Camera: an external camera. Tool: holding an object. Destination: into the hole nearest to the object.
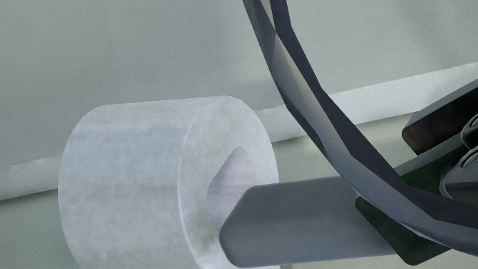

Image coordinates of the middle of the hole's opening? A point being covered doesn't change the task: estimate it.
(232, 190)
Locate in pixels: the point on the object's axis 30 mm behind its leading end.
(334, 217)
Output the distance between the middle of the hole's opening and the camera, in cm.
45.4 cm
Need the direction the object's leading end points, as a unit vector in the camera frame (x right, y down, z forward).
[-0.83, 0.13, 0.55]
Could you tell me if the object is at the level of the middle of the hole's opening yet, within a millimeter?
no
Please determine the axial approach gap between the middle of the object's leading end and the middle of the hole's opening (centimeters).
0.91 cm
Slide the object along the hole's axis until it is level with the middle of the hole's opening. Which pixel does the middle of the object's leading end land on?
(205, 229)
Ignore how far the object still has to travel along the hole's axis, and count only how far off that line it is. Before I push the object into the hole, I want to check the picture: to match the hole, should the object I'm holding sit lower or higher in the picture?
higher
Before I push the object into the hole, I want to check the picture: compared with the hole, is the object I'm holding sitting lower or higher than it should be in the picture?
lower
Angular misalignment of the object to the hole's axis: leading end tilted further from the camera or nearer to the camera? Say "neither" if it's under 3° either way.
neither
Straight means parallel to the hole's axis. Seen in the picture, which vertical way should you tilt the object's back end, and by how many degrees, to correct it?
Down, 3.7°
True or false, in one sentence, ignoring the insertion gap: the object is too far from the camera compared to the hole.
False, it is not too far from the camera.
